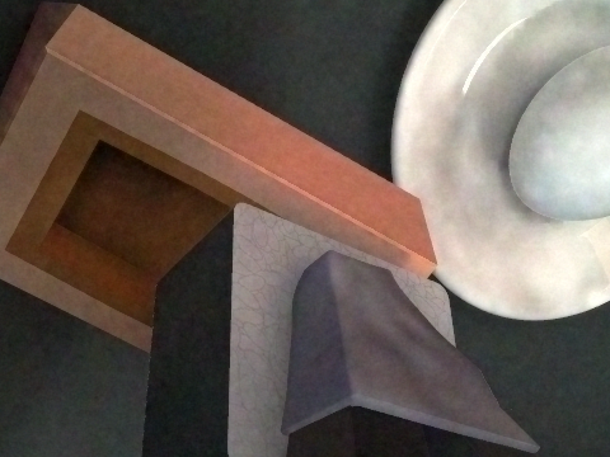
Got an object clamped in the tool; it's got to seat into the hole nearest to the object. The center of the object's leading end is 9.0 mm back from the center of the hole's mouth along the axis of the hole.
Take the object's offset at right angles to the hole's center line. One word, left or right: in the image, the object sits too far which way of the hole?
right

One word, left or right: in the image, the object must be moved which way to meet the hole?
left

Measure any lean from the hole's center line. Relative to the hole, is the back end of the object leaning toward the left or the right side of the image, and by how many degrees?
Toward the right side, 4 degrees

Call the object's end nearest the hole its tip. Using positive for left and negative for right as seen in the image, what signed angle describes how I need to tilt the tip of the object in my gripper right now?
-4°

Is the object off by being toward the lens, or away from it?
Toward the lens, 3 mm.

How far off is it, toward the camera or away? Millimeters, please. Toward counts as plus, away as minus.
+3 mm

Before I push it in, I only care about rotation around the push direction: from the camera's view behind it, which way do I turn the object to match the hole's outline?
Counterclockwise

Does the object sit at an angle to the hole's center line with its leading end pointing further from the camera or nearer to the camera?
Nearer

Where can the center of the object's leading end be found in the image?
(302, 280)

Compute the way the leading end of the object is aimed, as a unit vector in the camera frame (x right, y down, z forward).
[0.02, -0.80, 0.61]

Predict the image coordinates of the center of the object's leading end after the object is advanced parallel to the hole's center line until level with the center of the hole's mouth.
(302, 250)

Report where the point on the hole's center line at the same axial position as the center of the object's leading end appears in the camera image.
(170, 284)
